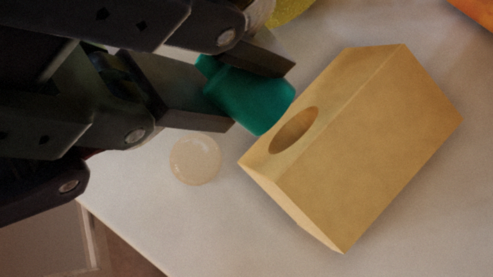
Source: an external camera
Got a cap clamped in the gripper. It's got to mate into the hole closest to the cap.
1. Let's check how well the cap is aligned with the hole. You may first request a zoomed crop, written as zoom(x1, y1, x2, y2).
zoom(160, 0, 380, 220)
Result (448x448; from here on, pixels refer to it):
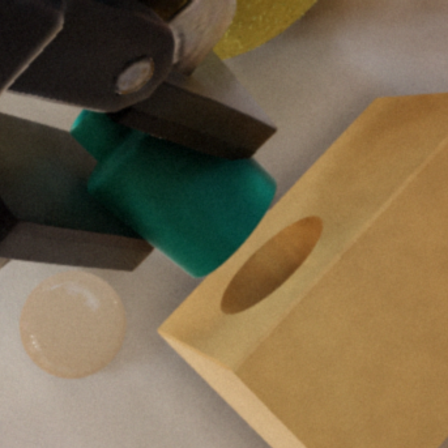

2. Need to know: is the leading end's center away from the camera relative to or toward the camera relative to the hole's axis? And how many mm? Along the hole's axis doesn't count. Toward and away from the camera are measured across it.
toward, 6.0 mm

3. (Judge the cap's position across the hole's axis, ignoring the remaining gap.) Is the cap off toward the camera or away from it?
toward

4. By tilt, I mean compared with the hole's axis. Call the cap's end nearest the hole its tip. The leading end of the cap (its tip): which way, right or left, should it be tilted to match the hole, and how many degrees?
Left, 5°

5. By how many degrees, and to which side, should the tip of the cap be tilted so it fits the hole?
5° to the left

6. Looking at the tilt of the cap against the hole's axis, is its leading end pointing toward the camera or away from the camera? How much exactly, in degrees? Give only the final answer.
toward, 1°
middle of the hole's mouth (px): (271,264)
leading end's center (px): (236,229)
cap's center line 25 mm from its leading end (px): (105,113)
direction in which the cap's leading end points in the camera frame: [0.73, 0.62, 0.27]
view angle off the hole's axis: 70°
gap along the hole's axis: 9.7 mm
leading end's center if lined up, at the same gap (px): (229,219)
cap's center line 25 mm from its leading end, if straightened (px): (117,101)
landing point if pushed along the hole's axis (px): (279,276)
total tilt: 6°
